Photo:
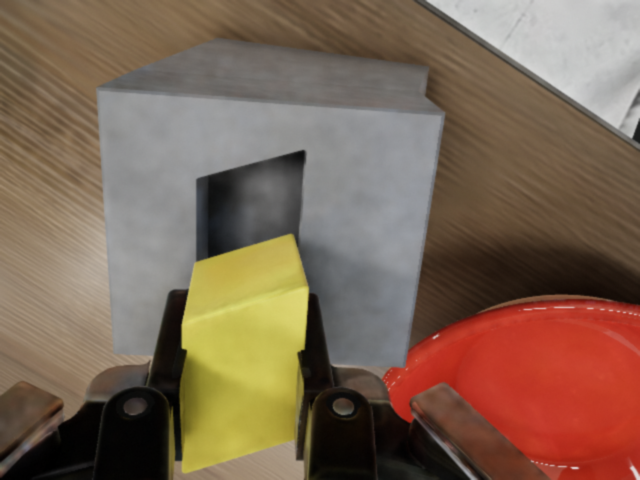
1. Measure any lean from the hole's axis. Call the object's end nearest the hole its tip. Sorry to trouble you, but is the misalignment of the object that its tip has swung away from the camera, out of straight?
Yes

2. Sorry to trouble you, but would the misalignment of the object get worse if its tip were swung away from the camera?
Yes

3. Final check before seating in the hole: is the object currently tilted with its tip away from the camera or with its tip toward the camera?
It is tilted with its tip 5° away from the camera.

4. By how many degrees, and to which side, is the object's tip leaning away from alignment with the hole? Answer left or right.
4 degrees, left

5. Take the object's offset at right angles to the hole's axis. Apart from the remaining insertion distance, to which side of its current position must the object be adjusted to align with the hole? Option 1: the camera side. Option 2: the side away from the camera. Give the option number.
1
